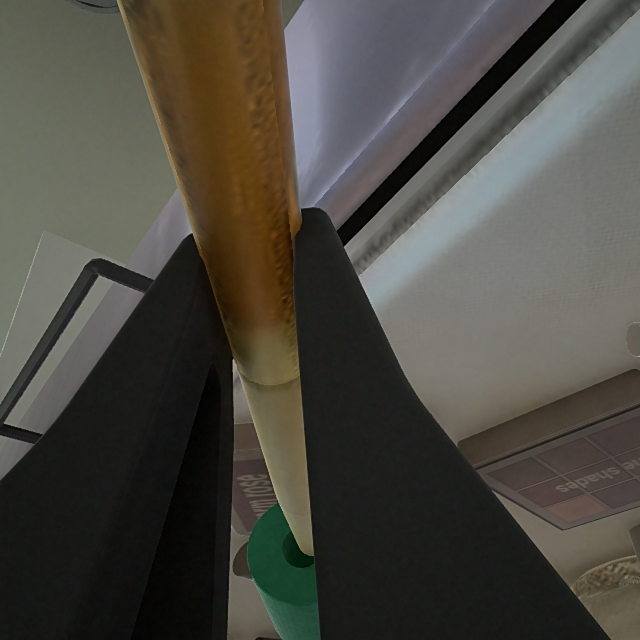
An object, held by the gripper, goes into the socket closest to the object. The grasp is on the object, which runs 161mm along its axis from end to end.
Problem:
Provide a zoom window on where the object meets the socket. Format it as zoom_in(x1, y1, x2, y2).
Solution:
zoom_in(210, 390, 460, 640)
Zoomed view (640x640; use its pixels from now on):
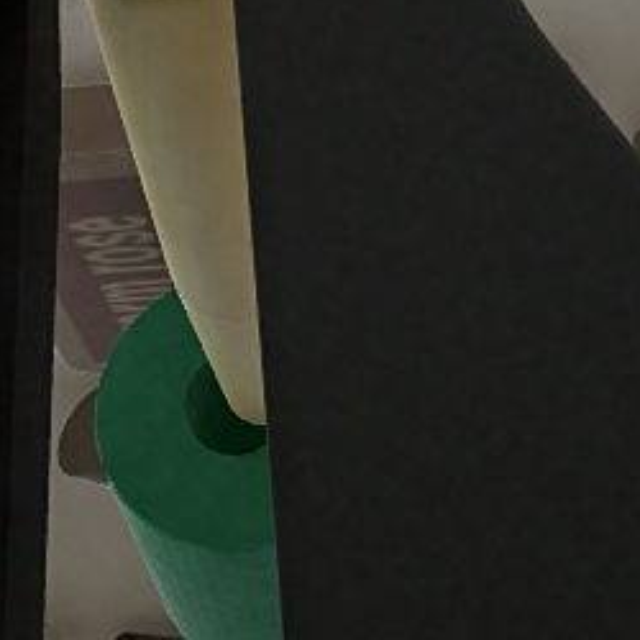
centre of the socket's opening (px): (235, 402)
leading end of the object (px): (264, 388)
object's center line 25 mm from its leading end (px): (238, 286)
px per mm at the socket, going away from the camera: 9.6
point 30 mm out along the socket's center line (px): (199, 268)
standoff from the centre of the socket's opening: 18 mm
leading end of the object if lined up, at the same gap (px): (214, 326)
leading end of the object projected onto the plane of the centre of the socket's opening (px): (281, 462)
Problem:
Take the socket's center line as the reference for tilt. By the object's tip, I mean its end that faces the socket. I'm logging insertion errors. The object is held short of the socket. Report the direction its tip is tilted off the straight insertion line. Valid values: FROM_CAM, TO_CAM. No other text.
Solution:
FROM_CAM
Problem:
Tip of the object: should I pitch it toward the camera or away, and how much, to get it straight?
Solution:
Toward, 5°
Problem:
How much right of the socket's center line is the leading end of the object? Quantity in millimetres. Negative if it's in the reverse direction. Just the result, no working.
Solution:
3
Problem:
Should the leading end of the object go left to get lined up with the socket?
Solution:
yes
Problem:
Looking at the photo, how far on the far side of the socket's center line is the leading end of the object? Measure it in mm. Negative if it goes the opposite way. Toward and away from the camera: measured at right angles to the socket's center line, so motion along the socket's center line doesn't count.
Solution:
-7
